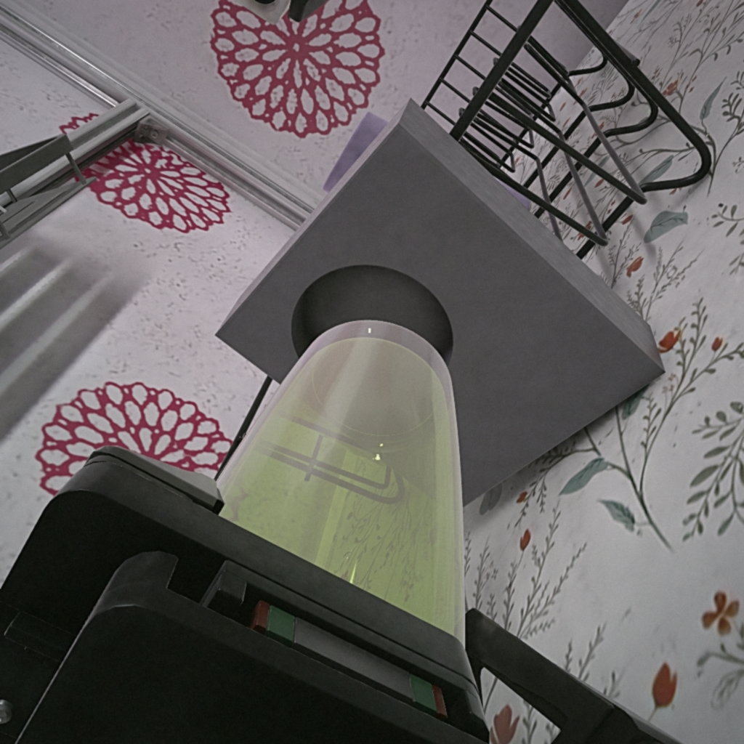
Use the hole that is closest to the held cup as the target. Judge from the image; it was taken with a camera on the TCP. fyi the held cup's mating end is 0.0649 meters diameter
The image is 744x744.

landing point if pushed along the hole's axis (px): (385, 344)

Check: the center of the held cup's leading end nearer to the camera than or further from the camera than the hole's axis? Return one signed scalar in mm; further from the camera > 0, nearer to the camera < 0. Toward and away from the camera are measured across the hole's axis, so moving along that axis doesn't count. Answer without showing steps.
0

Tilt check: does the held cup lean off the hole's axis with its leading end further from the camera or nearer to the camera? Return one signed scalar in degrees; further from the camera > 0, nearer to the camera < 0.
0
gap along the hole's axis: 29 mm
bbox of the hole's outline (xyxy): [291, 264, 453, 405]
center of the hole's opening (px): (370, 339)
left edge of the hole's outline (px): (292, 316)
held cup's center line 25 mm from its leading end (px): (364, 424)
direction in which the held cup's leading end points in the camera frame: [0.16, -0.57, 0.81]
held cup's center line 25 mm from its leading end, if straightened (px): (364, 423)
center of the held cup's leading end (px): (375, 383)
